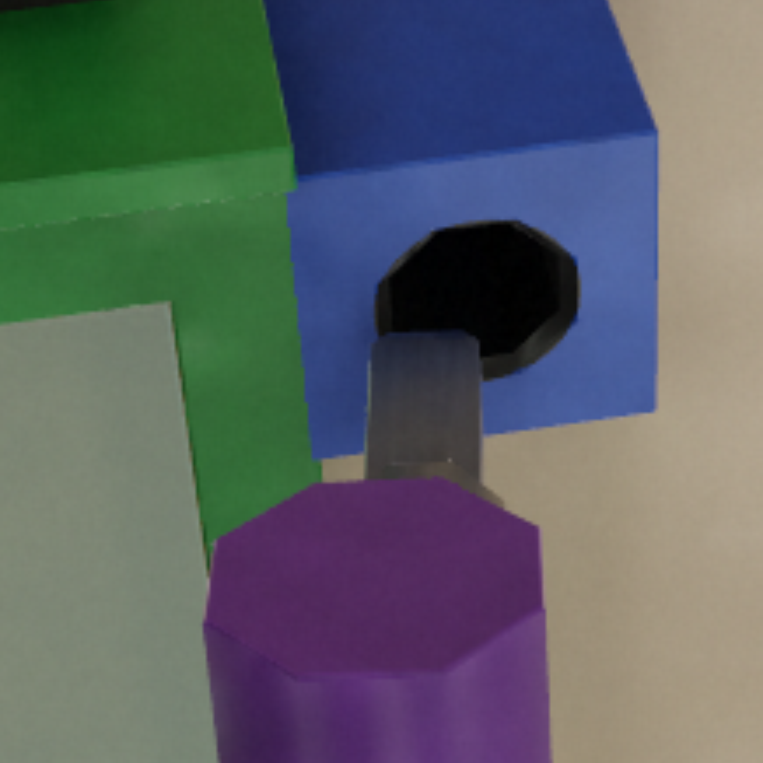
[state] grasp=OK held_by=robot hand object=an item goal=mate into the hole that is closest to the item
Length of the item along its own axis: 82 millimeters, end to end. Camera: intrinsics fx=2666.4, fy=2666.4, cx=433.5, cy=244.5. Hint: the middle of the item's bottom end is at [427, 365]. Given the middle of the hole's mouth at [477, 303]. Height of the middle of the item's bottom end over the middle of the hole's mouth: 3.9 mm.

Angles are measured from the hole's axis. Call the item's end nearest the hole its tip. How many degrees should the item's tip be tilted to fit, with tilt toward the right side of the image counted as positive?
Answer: -7°
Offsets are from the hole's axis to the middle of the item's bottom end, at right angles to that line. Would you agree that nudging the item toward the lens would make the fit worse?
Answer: No
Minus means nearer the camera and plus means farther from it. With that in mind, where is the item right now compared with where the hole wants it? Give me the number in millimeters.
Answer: +1 mm
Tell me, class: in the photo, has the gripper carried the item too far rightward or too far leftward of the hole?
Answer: It has carried it too far leftward.
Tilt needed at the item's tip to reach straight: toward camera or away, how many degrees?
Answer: Toward, 12°
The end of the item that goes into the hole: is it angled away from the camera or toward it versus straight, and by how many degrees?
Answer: Away from the camera, 12°
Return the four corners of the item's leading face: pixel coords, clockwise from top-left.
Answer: [378, 326], [471, 322], [476, 402], [383, 406]
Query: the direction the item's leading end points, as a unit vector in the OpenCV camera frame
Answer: [0.00, -0.48, 0.88]
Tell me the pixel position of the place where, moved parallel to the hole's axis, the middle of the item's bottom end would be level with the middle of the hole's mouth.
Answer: [419, 332]
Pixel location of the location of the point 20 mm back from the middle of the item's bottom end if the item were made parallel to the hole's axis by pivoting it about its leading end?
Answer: [472, 551]
